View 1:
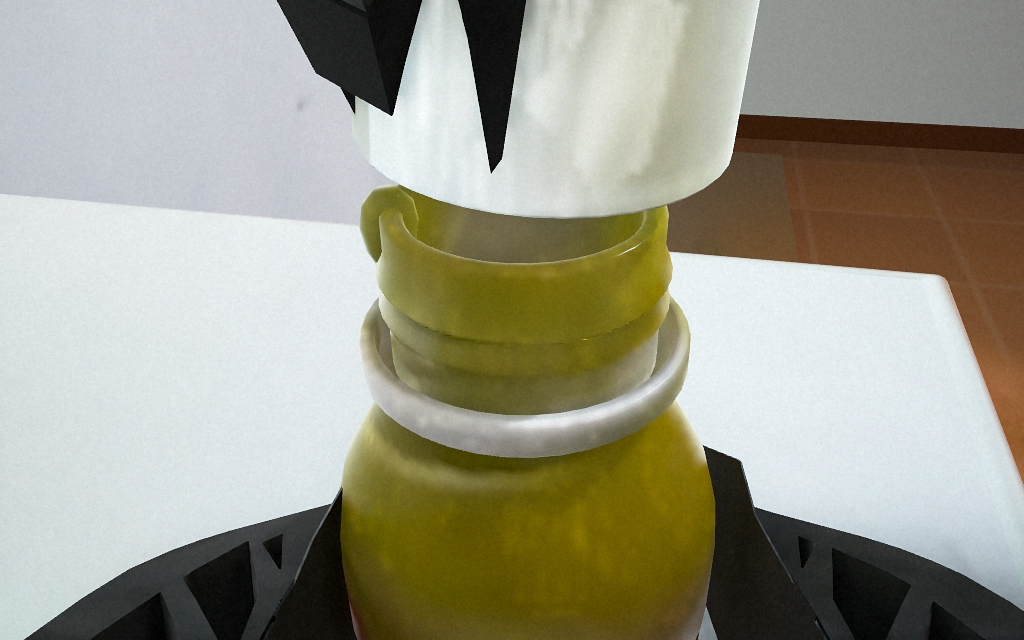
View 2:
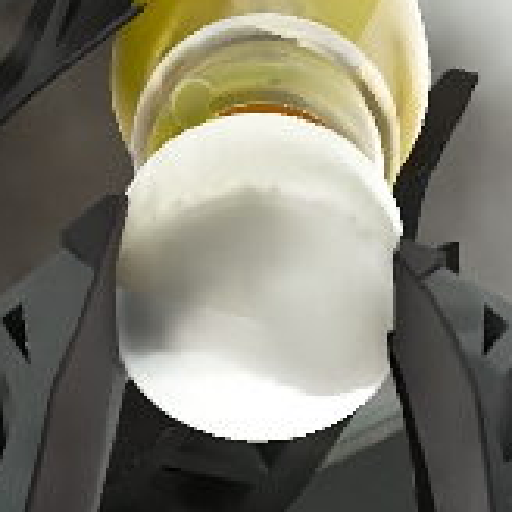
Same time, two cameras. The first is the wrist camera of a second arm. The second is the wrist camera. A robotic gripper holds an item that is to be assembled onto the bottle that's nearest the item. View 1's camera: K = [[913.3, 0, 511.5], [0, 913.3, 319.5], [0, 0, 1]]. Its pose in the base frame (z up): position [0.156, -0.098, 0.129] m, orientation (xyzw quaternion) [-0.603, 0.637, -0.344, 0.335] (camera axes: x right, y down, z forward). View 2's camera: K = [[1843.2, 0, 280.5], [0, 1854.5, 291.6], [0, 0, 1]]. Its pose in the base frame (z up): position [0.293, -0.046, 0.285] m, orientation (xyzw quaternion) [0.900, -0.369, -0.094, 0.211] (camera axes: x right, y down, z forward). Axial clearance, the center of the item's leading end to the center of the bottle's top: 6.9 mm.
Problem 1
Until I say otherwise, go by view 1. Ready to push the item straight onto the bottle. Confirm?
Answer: No. Swing the item's tail end 3° left, pivoting on its leading end. Shift the item 2.5 mm left and 1.8 mm to the far side. Then push it straight on.

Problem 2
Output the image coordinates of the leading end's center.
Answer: (541,132)

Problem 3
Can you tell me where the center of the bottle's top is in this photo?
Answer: (513,198)

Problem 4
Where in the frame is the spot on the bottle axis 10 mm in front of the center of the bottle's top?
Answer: (511,88)

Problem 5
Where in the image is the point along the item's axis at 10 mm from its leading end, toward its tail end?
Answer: (549,10)

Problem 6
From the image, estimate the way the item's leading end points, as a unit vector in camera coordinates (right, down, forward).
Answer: [-0.04, 0.83, 0.56]

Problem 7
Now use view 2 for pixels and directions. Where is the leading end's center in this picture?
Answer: (259,242)

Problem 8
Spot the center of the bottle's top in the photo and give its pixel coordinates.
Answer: (257,191)

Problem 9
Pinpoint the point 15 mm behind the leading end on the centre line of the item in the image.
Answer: (258,312)

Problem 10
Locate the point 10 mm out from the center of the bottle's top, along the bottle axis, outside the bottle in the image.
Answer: (255,229)

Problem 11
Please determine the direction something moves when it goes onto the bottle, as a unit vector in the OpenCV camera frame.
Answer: [0.01, -0.45, 0.89]

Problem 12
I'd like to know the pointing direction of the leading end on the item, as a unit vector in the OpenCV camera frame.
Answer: [0.00, -0.50, 0.86]

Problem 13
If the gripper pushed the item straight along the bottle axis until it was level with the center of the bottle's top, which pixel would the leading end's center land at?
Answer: (260,216)

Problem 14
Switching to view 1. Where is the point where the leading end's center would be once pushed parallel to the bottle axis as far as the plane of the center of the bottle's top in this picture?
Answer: (541,206)
